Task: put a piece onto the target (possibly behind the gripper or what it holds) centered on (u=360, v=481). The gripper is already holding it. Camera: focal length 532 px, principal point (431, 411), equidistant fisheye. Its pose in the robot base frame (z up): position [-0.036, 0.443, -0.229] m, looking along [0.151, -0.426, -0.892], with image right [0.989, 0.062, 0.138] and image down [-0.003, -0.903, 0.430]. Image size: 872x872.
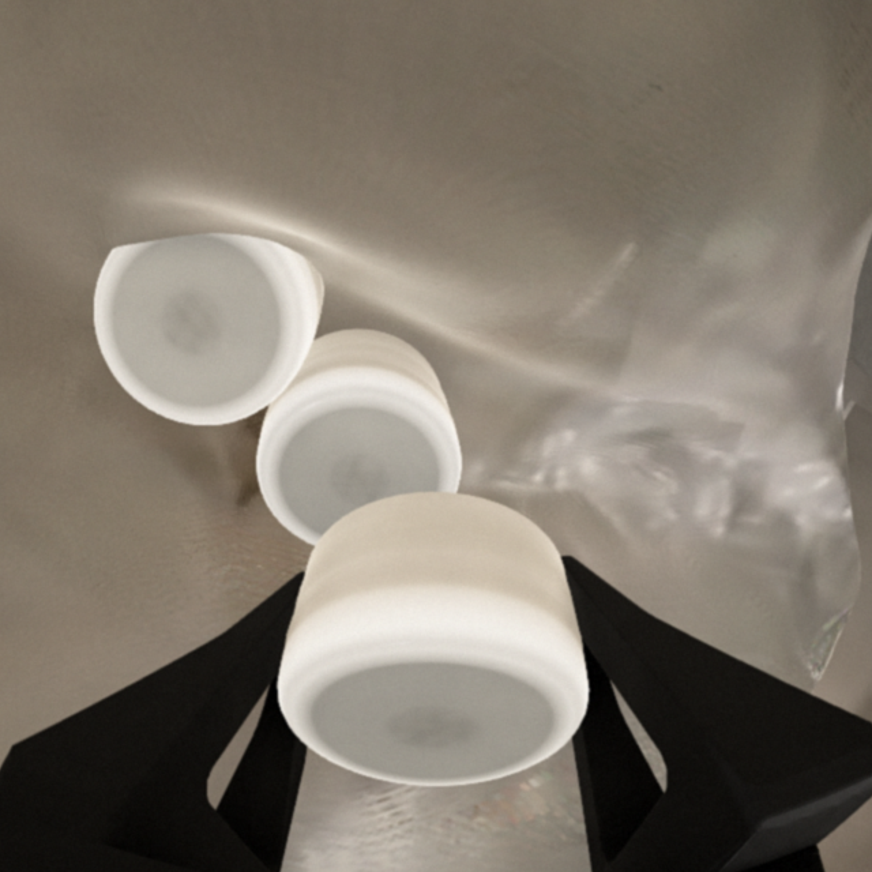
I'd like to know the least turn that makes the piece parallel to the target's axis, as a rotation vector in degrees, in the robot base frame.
[-1, 9, 0]
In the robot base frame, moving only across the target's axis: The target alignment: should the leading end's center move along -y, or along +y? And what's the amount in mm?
+y, 7.1 mm
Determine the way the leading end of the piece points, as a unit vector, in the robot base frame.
[0.16, 0.02, -0.99]
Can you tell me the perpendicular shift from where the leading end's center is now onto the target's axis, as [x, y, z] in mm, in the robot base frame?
[-14.1, 7.1, 0.0]
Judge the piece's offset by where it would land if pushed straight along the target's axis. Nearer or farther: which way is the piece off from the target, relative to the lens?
Farther
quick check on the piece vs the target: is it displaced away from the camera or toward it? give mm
away from the camera, 8.8 mm
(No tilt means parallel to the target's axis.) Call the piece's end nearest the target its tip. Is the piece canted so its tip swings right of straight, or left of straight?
Right
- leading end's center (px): (435, 597)
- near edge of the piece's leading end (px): (426, 491)
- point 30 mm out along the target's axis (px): (365, 562)
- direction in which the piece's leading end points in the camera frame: [0.02, -0.44, 0.90]
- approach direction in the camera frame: [-0.14, -0.43, 0.89]
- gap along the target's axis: 33.7 mm
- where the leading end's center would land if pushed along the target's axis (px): (416, 504)
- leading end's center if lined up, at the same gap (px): (365, 575)
